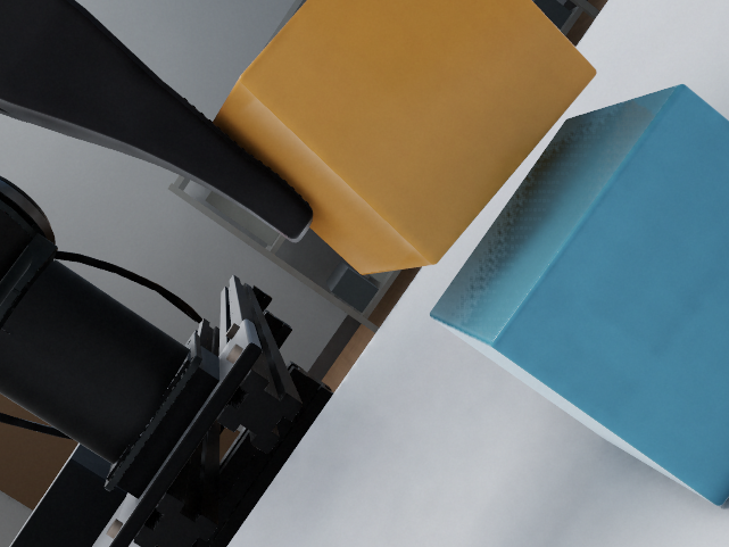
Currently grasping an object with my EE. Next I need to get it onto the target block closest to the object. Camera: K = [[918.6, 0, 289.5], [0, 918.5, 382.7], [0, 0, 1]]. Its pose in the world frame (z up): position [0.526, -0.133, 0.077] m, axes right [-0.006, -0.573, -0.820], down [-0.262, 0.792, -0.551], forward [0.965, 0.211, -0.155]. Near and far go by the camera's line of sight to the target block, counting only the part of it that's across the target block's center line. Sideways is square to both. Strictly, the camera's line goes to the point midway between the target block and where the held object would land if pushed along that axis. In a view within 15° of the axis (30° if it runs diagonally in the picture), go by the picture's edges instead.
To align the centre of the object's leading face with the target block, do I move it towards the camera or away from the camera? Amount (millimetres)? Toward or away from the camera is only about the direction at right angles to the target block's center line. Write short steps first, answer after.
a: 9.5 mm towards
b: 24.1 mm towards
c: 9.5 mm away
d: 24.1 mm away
Leading end at (468, 185), target block at (533, 215)
Gap along the axis ≈ 5.9 mm
Pushed straight on, it lands at (495, 205)
Its miss has a component of 35.9 px away from the camera
Scale that way ≈ 1.49 px/mm
Offset = 35.9 / 1.49 = 24.1 mm
Answer: b
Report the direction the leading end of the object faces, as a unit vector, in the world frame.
[0.02, 0.13, -0.99]
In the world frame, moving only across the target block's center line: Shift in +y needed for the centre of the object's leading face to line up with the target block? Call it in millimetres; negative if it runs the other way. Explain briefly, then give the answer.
Move down in the image ≈ -2.2 mm, along [0.08, 1.00, 0.00]
Move away from the camera ≈ -24.1 mm, along [1.00, -0.08, 0.00]
y: -2.2 × 1.0 + -24.1 × -0.08 = -0.3 mm
Answer: -0.3
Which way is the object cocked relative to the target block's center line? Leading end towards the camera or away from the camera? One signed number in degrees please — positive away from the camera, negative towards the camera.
1
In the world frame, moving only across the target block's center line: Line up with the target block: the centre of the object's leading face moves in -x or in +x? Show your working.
Move down in the image ≈ -2.2 mm, along [0.08, 1.00, 0.00]
Move away from the camera ≈ -24.1 mm, along [1.00, -0.08, 0.00]
x: -2.2 × 0.08 + -24.1 × 1.0 = -24.3 mm
Answer: -x
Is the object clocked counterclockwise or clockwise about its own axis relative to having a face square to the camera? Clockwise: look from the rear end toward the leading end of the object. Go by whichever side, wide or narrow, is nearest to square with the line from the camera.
Counterclockwise
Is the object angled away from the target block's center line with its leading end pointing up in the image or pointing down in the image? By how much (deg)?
Down, 8°
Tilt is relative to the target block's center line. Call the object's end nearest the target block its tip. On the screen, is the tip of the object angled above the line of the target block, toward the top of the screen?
No
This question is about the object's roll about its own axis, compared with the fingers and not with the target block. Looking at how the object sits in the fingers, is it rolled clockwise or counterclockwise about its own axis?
Counterclockwise
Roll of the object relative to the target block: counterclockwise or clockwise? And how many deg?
Counterclockwise, 9°
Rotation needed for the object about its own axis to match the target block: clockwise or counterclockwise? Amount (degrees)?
Clockwise, 9°
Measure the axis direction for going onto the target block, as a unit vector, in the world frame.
[0.00, 0.00, -1.00]
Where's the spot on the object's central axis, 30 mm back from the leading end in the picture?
(342, 61)
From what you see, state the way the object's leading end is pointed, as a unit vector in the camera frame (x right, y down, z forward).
[0.74, 0.65, 0.20]
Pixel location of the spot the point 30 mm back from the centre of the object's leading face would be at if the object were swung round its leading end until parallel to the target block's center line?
(327, 81)
